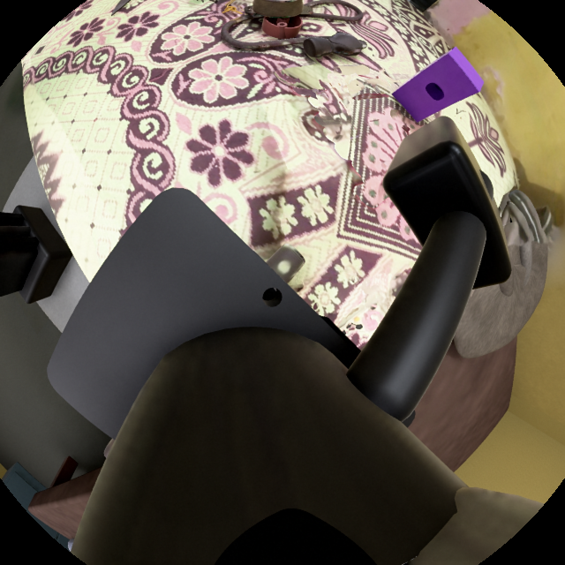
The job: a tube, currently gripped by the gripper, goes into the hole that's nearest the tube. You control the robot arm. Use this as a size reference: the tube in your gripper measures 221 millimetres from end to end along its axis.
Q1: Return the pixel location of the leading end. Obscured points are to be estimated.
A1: [295, 252]

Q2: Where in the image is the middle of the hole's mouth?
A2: [434, 91]

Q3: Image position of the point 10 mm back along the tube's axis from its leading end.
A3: [285, 263]

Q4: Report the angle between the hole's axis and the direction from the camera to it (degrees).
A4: 30

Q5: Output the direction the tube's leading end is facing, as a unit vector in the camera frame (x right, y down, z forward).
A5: [0.66, -0.73, 0.16]

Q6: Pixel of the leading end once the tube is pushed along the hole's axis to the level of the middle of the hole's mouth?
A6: [425, 96]

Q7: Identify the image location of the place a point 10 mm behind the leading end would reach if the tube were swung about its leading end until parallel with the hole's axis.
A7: [286, 264]

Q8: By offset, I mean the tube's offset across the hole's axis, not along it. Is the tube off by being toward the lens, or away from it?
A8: Away from the lens, 14.0 mm.

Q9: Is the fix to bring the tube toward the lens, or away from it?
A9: Toward the lens, 14.0 mm.

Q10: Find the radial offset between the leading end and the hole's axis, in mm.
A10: 14.7
